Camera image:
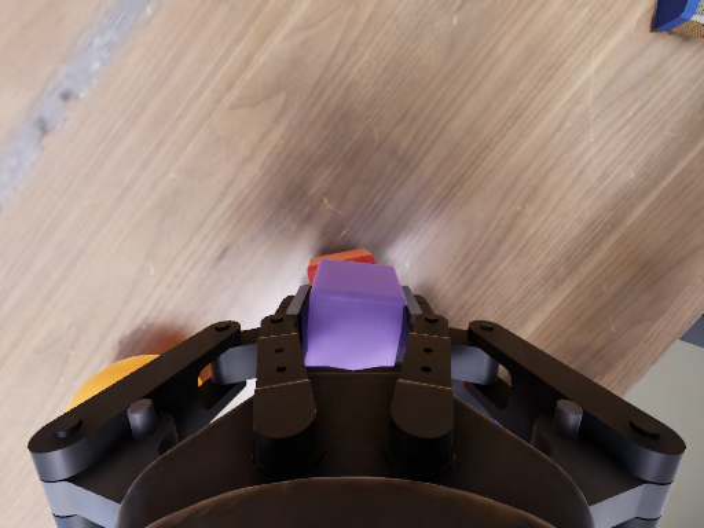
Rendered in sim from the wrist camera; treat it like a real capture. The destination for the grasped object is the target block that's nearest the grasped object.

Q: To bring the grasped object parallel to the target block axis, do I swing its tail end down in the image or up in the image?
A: Up
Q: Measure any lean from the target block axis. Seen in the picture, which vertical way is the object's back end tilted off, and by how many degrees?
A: Down, 12.2°
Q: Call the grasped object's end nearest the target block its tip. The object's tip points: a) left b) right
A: b
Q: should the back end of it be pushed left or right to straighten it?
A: right
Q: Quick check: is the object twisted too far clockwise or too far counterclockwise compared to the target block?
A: clockwise
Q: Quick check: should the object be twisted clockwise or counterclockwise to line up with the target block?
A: counterclockwise
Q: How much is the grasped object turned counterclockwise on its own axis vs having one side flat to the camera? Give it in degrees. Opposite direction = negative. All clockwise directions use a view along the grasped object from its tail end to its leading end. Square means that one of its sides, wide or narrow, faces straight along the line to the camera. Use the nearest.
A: -7.5
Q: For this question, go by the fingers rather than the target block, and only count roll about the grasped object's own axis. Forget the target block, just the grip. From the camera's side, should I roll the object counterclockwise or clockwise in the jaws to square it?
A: counterclockwise
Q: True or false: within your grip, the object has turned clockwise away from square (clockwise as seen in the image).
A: True
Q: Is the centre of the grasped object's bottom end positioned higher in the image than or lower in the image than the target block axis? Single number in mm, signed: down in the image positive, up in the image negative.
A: -2
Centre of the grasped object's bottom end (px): (353, 295)
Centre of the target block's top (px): (346, 293)
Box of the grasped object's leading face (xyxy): [314, 257, 395, 329]
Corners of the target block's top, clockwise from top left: (306, 268), (373, 254), (384, 318), (320, 332)
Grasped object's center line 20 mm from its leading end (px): (353, 312)
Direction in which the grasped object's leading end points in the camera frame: [0.00, -0.35, 0.94]
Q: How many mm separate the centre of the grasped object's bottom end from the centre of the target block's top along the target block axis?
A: Hard to tell when looking along the axis: probably 7 to 27 mm. A side view would settle it.
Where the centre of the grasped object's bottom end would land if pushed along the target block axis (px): (351, 290)
